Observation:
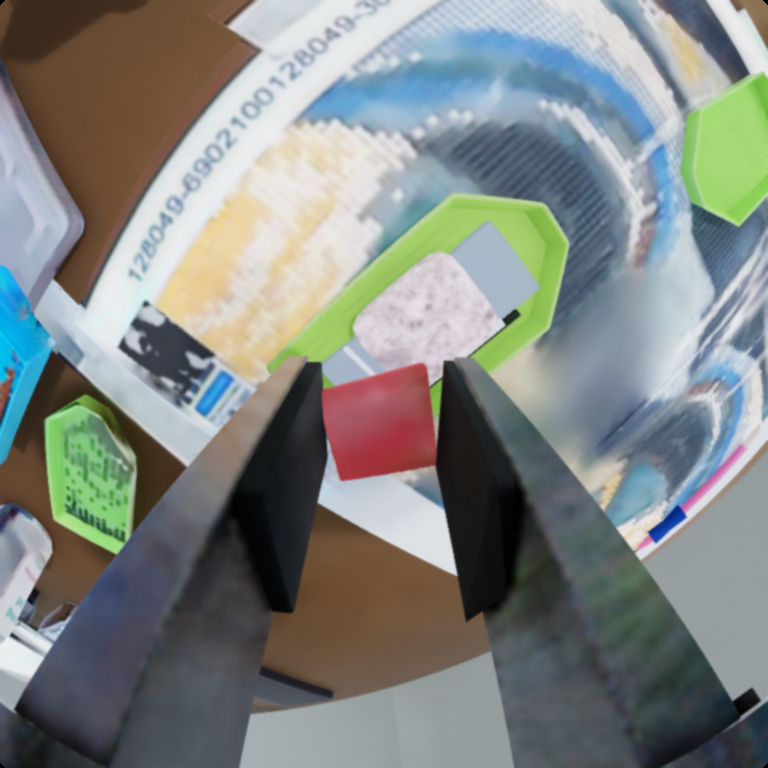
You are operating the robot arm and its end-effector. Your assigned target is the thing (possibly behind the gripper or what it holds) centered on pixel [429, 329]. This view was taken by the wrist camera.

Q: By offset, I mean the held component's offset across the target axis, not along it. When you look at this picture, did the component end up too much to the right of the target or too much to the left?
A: left

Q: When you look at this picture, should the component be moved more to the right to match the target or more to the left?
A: right

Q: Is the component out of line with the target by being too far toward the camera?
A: No

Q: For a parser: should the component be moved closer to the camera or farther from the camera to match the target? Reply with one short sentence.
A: It should be moved closer to the camera.

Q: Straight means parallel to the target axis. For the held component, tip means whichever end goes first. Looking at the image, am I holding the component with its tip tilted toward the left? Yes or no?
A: No

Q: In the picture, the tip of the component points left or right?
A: right

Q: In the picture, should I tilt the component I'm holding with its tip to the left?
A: Yes

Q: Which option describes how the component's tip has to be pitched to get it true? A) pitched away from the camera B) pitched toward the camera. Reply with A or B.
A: B
